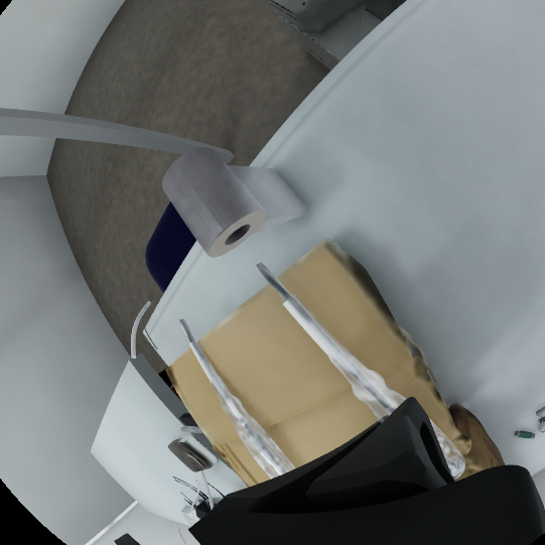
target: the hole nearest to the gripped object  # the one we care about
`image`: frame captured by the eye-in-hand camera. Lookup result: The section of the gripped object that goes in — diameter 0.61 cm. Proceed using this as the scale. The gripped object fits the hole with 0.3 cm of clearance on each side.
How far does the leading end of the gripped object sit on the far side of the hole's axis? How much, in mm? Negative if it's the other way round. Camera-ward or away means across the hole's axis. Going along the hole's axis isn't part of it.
-0.1
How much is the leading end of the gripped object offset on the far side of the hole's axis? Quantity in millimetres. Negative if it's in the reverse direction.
-0.1
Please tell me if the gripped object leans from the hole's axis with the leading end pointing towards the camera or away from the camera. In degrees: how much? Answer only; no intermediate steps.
Towards, 1 degree
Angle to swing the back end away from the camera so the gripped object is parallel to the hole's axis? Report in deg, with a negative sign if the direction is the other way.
-1
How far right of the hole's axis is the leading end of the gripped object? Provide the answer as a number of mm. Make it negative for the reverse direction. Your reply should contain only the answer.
-0.5
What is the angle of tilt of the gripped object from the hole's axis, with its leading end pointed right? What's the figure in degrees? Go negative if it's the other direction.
-1
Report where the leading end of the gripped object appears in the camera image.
(258, 263)
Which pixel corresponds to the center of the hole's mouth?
(237, 234)
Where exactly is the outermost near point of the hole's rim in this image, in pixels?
(234, 230)
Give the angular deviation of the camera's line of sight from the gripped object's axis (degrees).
82 degrees
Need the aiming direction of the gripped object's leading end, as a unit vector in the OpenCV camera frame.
[-0.66, -0.75, 0.09]
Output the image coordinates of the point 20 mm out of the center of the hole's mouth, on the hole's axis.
(270, 276)
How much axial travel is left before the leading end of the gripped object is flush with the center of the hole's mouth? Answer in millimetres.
13.6 mm
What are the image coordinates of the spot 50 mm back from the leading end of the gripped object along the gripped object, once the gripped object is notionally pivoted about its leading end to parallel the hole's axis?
(345, 365)
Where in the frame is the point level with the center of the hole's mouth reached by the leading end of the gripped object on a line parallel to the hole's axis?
(236, 235)
